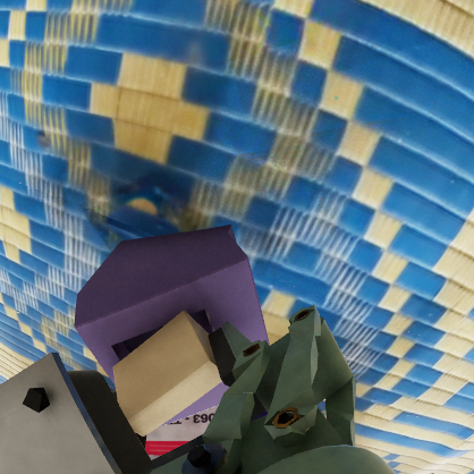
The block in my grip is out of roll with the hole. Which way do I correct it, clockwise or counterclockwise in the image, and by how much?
Clockwise, by 19°.
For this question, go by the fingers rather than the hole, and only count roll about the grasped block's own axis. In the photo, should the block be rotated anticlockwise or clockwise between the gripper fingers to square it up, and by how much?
It should be rotated 7° clockwise between the fingers.
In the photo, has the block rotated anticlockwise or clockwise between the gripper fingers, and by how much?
It has rotated 7° anticlockwise between the fingers.
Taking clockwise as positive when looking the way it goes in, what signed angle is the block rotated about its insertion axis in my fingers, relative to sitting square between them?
-7°
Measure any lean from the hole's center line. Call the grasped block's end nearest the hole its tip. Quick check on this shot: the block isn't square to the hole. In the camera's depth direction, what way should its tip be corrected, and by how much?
Toward the camera, 3°
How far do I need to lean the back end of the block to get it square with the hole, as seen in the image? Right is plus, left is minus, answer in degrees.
-3°
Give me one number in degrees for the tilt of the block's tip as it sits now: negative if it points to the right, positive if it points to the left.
+3°
